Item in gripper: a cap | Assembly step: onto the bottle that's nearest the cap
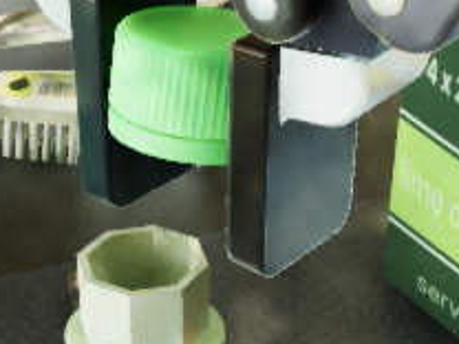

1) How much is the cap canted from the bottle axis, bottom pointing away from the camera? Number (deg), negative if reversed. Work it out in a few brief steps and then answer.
If it were straight, the cap would be seen about 63° from end-on
It's seen about 70° from end-on
Its top leans 70 - 63 = 7° farther from the camera, so its bottom points closer to the camera
Answer: -7
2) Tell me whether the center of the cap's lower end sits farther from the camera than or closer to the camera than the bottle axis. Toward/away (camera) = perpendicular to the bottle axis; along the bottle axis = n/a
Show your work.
Bottom at x=195, y=131, bottle at x=141, y=259
Gap along the axis ≈ 23.5 mm
Pushed straight on, it lands at x=195, y=264
Its miss has a component of 6.2 px closer to the camera
Scale that way ≈ 3.44 px/mm
Offset = 6.2 / 3.44 = 1.8 mm
Answer: Closer
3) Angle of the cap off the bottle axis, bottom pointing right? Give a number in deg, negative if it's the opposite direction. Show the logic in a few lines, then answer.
Bottom at x=195, y=131
10 mm back along its center line: x=203, y=67
If it were straight, that would be at x=196, y=69
The difference has a component of 7.2 px right
At about 6.94 px/mm, that's 7.2 / 6.94 = 1.0 mm
Its top leans asin(1.0 / 10) = 6° that way, so its bottom points left
Answer: -6
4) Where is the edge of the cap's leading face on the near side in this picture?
x=199, y=164
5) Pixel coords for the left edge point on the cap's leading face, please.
x=108, y=124
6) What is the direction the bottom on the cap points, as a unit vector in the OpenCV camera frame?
[-0.07, 0.90, 0.43]
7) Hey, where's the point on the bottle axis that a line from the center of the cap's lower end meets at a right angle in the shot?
x=138, y=126
